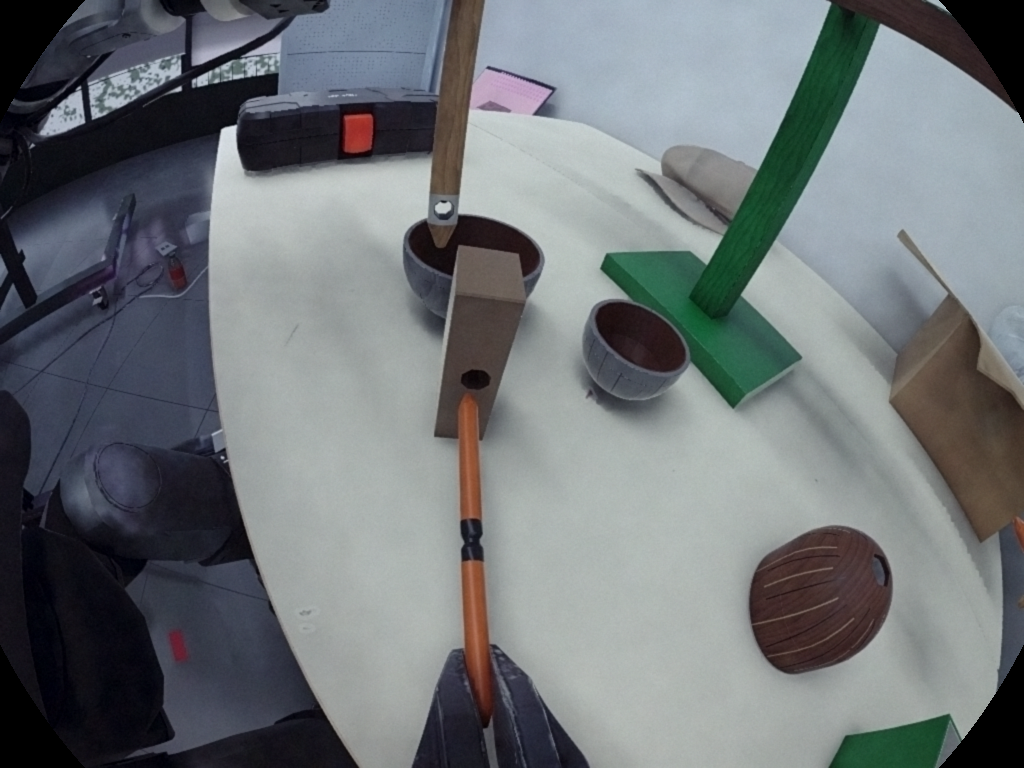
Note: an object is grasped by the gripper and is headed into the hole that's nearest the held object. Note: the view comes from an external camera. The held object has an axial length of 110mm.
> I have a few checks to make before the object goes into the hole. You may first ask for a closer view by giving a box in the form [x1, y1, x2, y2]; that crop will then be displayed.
[400, 340, 540, 480]
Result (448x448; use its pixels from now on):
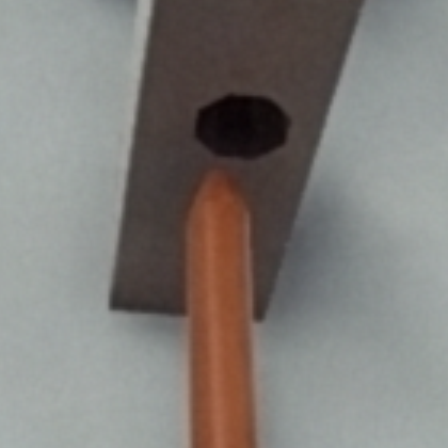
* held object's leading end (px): [217, 176]
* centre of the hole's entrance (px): [242, 127]
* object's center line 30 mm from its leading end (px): [221, 410]
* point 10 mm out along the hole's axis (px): [243, 197]
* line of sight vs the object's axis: 52°
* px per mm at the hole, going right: 8.9
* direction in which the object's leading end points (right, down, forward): [-0.08, -0.77, 0.63]
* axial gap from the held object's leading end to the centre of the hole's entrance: 2.6 mm
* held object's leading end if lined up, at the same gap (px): [242, 145]
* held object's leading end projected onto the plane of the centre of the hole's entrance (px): [217, 159]
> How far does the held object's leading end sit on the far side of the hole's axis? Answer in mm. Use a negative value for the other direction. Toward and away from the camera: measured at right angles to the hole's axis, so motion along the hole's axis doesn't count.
5.5
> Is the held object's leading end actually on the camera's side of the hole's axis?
no
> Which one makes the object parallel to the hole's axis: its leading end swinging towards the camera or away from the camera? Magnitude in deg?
away, 1°
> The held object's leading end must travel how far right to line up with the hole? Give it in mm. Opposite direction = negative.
2.8
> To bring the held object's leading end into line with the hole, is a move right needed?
yes
